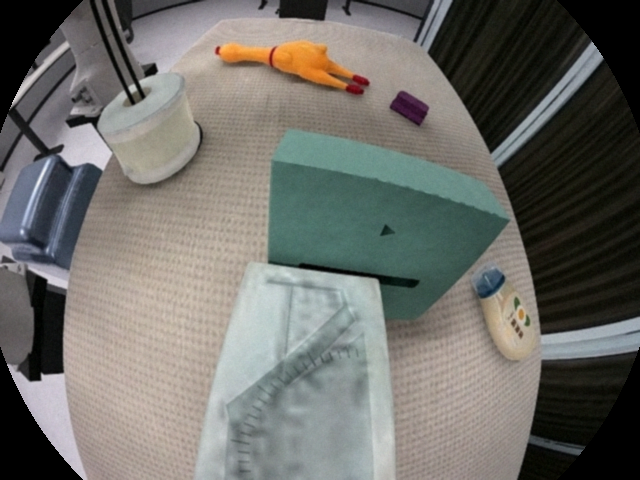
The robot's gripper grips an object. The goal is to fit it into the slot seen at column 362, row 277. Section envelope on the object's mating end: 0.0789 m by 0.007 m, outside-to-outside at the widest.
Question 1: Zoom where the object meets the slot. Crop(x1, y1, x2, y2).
crop(90, 90, 480, 480)
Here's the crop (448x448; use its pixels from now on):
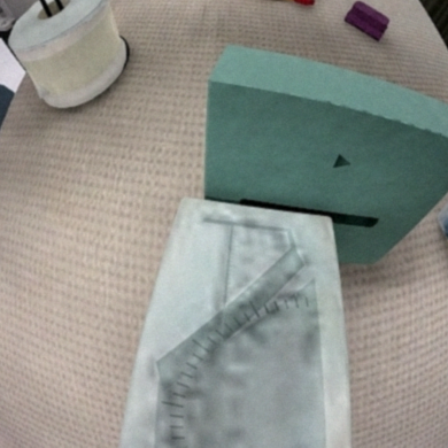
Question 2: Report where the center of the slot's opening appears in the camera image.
(312,215)
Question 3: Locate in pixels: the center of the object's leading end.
(257,209)
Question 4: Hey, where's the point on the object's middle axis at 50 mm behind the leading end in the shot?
(248,300)
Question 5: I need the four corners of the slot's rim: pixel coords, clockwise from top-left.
(239,198), (380,218), (372,227), (237,209)
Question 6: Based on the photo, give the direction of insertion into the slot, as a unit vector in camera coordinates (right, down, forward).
[0.06, -0.72, 0.69]
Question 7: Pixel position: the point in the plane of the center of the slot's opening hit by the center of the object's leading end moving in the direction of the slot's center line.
(258,203)
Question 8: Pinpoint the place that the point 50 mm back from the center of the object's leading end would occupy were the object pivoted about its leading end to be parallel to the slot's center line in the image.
(248,304)
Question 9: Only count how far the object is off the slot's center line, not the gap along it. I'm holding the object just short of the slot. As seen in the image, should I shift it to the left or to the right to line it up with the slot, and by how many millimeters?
To the right, 29.5 mm
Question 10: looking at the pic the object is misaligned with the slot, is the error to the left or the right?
to the left
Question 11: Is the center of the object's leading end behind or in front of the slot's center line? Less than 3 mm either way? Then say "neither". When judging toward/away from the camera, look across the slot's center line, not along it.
in front
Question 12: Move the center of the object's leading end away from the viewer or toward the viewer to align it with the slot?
away
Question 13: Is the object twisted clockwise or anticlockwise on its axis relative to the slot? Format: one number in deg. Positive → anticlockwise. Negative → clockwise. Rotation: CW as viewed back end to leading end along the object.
2
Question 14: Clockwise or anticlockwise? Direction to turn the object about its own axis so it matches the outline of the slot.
clockwise
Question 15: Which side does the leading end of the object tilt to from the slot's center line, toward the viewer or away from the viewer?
away
